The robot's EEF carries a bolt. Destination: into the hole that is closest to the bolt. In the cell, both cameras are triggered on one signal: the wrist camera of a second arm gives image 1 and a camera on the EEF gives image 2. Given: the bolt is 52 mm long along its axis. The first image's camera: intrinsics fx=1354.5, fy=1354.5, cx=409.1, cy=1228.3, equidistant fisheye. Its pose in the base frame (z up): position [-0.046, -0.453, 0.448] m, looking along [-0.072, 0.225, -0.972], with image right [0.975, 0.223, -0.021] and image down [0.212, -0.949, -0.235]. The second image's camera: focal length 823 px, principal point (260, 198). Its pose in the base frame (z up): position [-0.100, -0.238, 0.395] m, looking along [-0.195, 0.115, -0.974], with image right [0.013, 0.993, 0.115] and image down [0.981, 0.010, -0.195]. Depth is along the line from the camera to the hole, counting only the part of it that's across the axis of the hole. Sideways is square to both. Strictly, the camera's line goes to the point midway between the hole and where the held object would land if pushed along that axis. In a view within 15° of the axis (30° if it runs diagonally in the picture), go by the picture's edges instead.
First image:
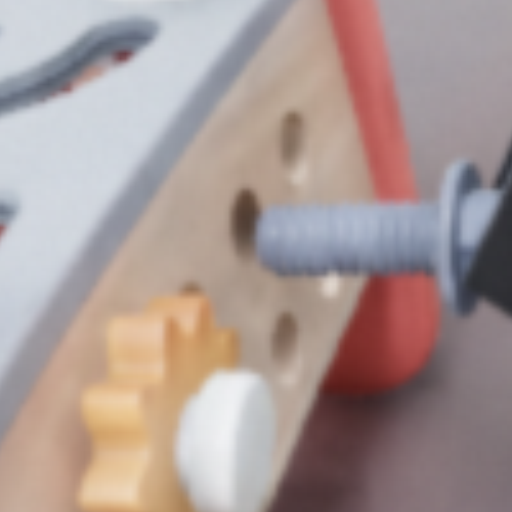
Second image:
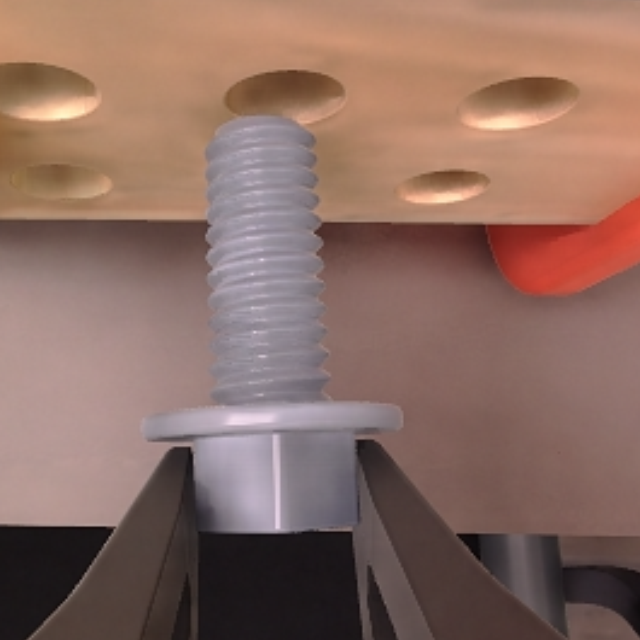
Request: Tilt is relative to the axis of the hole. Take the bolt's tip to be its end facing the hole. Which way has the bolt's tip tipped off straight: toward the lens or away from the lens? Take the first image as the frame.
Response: Toward the lens, by 2°.

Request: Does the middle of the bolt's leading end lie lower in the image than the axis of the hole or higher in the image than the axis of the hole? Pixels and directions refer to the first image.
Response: Lower

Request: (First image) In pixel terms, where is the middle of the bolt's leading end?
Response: (266, 238)

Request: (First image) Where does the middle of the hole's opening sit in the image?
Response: (247, 227)

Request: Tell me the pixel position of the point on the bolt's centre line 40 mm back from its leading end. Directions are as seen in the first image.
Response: (463, 236)

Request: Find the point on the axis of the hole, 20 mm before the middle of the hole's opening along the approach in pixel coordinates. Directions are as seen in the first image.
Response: (341, 222)

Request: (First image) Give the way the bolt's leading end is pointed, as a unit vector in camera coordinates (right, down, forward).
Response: [-0.97, -0.17, 0.18]

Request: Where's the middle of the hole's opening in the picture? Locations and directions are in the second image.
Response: (285, 99)

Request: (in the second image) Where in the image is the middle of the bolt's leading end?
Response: (263, 132)

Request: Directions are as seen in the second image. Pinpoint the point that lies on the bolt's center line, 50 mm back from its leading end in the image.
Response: (279, 507)

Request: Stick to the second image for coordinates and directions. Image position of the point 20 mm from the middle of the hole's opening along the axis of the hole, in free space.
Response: (291, 232)

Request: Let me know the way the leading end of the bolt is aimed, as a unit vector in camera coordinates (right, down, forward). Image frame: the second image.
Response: [-0.04, -0.95, 0.31]

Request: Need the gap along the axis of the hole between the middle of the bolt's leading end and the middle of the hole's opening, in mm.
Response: 4.8 mm

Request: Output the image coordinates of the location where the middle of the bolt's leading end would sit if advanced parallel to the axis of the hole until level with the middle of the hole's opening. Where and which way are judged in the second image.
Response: (262, 102)

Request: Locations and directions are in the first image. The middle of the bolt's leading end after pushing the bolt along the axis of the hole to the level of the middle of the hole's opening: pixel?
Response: (244, 240)

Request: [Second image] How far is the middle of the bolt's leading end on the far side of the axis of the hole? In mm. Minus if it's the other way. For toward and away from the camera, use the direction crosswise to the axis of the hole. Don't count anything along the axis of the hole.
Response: +0.7
